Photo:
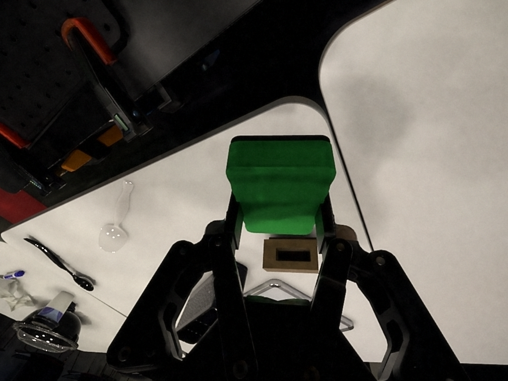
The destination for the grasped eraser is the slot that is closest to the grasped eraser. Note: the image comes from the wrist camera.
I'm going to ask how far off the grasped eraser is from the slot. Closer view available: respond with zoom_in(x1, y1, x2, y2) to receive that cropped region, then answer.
zoom_in(200, 150, 400, 350)
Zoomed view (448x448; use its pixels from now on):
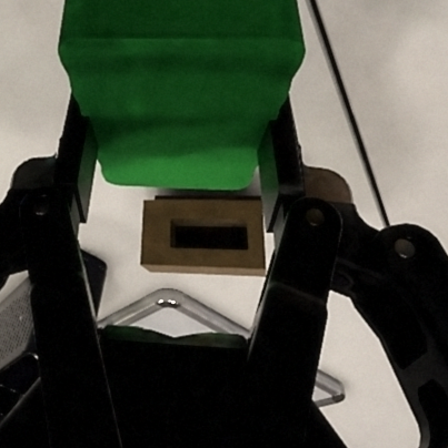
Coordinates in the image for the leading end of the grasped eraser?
(176, 163)
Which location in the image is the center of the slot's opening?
(208, 233)
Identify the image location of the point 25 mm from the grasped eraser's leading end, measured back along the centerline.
(176, 138)
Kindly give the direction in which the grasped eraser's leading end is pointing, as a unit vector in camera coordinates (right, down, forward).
[0.09, 0.48, 0.87]
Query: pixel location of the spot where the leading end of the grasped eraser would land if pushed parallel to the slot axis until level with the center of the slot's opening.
(215, 249)
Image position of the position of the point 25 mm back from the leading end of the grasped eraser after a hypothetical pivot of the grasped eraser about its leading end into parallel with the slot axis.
(165, 140)
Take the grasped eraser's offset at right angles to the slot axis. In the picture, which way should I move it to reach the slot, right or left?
left
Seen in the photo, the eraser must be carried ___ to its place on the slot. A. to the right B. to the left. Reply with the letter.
B
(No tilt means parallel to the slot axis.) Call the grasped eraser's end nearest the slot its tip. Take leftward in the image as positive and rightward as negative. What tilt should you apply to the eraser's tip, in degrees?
-9°
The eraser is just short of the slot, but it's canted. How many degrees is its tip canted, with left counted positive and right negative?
+9°
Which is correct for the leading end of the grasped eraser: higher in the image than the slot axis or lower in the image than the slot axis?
lower
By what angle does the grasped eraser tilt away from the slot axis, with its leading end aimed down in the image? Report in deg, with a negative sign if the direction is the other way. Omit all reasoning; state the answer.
+1
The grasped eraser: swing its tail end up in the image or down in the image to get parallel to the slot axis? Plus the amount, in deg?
1° down
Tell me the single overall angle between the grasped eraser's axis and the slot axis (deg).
9
